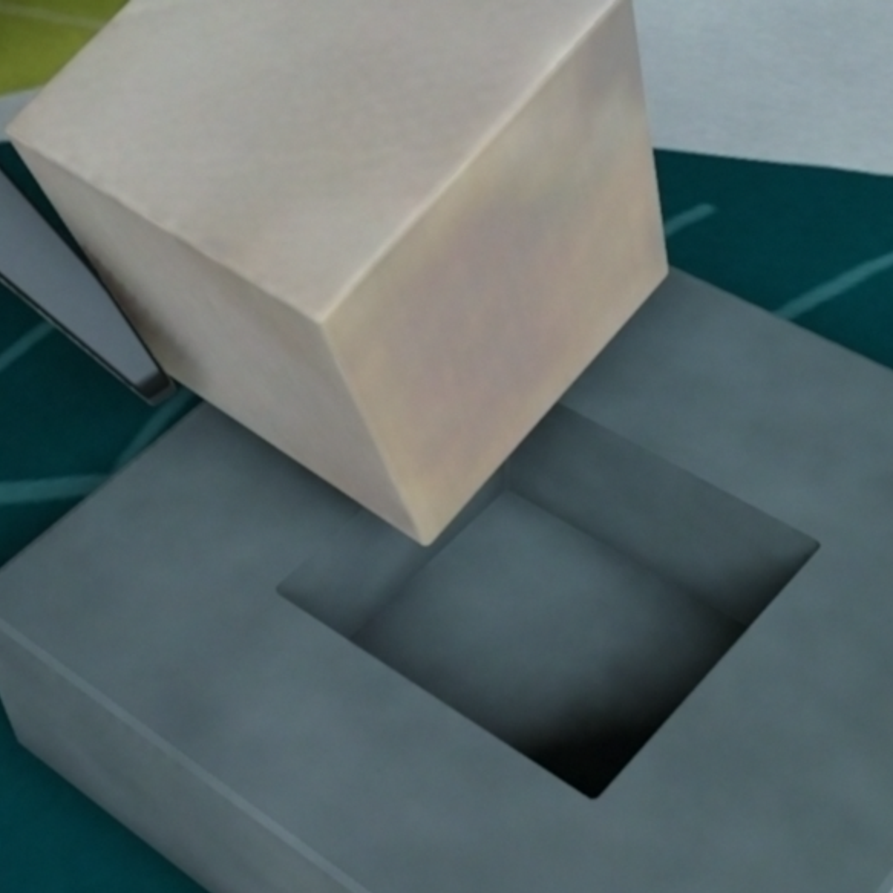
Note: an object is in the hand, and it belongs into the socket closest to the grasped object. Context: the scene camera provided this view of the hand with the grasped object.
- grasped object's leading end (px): (407, 323)
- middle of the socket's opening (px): (547, 566)
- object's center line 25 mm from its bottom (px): (361, 205)
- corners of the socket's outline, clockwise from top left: (272, 590), (506, 374), (822, 543), (599, 805)
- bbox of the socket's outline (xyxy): [272, 374, 822, 805]
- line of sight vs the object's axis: 37.1°
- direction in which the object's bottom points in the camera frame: [0.25, 0.42, 0.87]
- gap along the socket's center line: 15.4 mm
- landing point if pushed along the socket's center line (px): (410, 405)
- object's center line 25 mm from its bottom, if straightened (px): (401, 170)

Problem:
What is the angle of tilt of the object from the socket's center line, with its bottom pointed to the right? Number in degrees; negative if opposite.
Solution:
10.9

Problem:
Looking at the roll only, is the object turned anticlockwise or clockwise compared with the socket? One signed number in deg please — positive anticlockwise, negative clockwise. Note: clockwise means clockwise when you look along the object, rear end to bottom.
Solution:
-2.9

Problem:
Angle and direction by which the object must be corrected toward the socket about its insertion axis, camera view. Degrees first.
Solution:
2.9° counterclockwise

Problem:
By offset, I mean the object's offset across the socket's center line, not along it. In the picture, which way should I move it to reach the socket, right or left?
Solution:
right

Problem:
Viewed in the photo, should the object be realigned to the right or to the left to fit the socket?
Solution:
Right

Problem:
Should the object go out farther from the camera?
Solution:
No

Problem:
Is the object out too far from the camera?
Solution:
Yes

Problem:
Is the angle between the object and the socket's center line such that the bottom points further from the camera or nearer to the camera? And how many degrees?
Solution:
further, 12.6°

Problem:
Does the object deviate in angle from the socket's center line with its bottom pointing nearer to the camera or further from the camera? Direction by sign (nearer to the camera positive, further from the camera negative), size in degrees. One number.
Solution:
-12.6

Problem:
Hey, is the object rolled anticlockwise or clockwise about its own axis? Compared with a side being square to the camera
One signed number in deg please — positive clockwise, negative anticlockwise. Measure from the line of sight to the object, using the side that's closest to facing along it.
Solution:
-31.8
